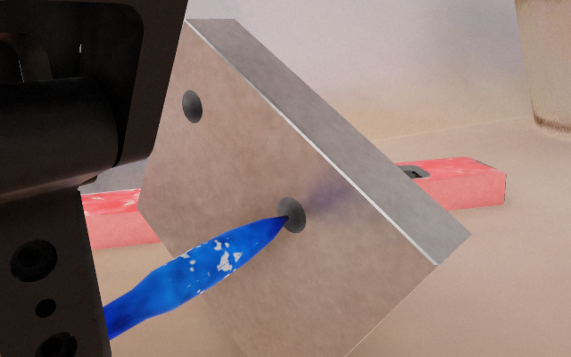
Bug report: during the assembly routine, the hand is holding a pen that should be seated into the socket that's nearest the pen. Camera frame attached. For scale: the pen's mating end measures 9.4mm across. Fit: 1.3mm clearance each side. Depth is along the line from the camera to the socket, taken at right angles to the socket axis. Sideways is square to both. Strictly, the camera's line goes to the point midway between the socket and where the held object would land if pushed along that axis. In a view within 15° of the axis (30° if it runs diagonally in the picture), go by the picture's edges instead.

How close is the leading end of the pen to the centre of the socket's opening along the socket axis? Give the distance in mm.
2.1 mm

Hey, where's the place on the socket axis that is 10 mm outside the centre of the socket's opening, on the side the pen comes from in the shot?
(269, 225)

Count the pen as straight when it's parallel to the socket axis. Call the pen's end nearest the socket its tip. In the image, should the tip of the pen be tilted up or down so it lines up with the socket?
down

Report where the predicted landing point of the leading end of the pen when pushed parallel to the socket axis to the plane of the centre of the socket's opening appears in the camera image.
(291, 215)

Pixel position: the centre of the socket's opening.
(291, 215)

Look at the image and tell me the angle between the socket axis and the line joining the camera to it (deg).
47

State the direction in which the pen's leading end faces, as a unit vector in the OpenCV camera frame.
[0.66, -0.32, 0.68]

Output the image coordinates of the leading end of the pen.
(287, 217)

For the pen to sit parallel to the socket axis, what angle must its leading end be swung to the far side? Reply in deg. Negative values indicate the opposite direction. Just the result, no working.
2

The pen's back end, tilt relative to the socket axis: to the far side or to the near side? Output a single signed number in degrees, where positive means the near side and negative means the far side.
-2

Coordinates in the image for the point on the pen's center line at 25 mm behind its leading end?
(226, 252)

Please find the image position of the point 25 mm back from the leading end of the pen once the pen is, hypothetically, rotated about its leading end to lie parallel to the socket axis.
(225, 247)
